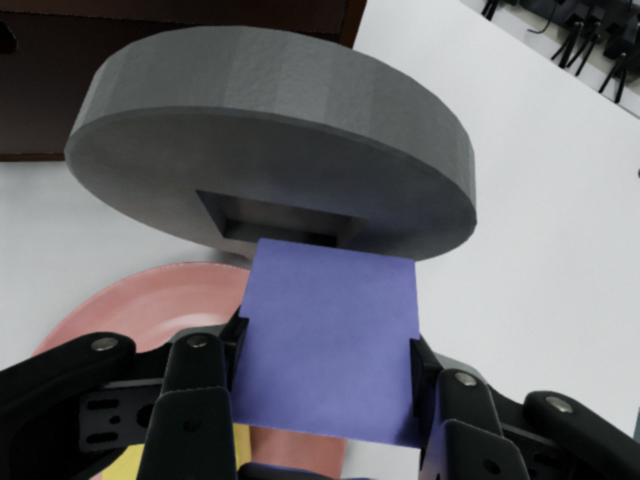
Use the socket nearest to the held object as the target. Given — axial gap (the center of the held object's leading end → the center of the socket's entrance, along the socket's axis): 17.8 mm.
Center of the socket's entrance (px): (282, 230)
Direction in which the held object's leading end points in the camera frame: [0.12, -0.83, 0.54]
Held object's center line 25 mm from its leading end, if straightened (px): (322, 337)
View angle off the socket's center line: 73°
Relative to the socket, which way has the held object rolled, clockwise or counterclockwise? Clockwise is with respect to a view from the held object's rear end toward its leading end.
Counterclockwise
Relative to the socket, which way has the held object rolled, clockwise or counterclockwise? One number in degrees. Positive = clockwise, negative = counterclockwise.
-7
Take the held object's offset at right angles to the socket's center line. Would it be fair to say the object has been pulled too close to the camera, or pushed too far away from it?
pushed
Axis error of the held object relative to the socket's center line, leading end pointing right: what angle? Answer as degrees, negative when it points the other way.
+1
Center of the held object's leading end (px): (328, 280)
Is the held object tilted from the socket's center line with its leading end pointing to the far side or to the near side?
Far side
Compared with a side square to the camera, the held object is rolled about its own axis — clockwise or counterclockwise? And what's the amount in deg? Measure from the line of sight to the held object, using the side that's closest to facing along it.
4° clockwise
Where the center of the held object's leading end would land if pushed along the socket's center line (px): (332, 243)
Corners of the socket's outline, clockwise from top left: (194, 189), (371, 219), (335, 255), (223, 238)
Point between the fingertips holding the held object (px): (324, 324)
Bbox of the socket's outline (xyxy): [194, 189, 371, 255]
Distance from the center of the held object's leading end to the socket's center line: 25.6 mm
